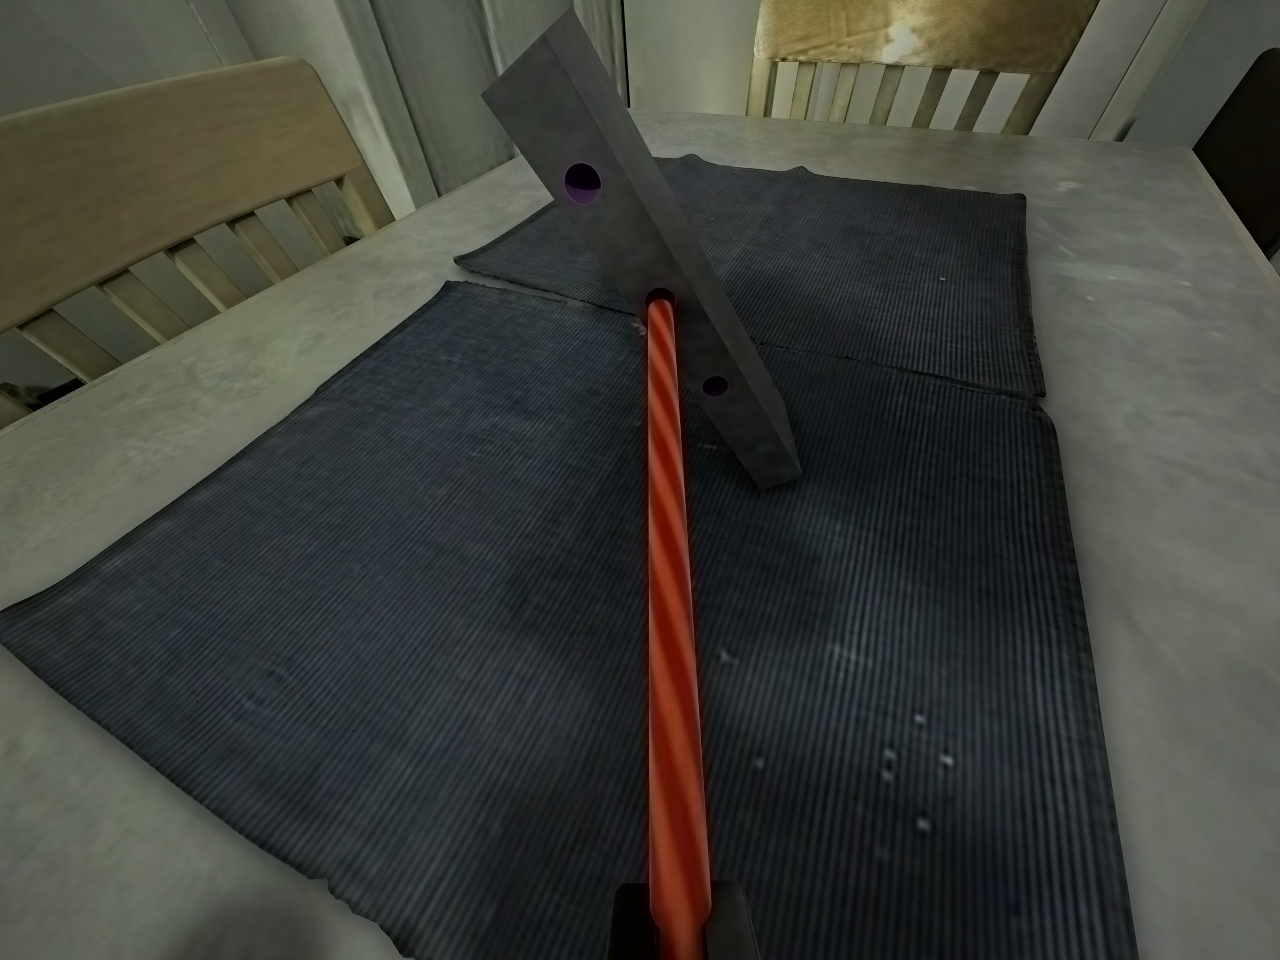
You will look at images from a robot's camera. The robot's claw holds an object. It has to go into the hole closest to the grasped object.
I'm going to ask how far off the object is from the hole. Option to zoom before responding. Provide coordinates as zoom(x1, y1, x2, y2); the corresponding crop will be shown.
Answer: zoom(620, 270, 720, 370)
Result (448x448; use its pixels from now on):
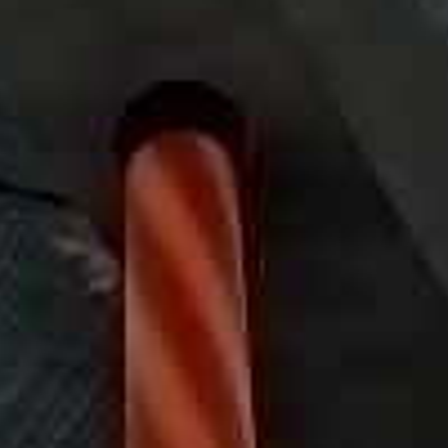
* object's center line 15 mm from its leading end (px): [184, 286]
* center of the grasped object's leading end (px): [181, 178]
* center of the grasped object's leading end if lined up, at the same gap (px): [179, 152]
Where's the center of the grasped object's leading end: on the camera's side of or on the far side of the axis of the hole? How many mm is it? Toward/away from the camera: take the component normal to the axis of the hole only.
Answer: 2 mm to the far side
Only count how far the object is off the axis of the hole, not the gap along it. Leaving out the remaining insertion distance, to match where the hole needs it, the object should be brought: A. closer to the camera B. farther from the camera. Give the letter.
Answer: A
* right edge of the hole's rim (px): [247, 143]
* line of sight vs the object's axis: 30°
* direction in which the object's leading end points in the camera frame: [0.01, -0.76, 0.64]
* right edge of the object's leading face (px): [236, 177]
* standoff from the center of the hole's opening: 1 mm
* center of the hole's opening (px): [179, 144]
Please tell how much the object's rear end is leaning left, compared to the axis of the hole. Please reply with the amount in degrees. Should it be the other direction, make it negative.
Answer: -1
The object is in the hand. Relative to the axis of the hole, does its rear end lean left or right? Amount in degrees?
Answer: 1° right
